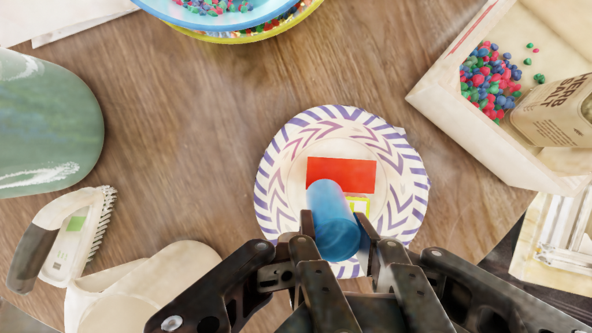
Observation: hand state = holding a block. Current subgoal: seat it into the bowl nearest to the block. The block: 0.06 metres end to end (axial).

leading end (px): x=324, y=196
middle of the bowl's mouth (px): x=338, y=195
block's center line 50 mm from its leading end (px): x=333, y=231
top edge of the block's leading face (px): x=324, y=178
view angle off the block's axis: 26°
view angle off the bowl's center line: 12°
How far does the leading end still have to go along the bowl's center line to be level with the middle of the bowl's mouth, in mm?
Can't tell exactly from nearly end-on: about 9 to 33 mm. A side view would help.
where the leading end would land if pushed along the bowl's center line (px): x=322, y=191
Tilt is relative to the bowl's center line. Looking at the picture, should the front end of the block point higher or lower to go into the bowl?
lower
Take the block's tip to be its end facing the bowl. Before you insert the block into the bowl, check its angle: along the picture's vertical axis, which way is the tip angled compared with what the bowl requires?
Up
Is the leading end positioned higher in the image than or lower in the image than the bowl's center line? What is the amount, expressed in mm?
higher, 2.6 mm
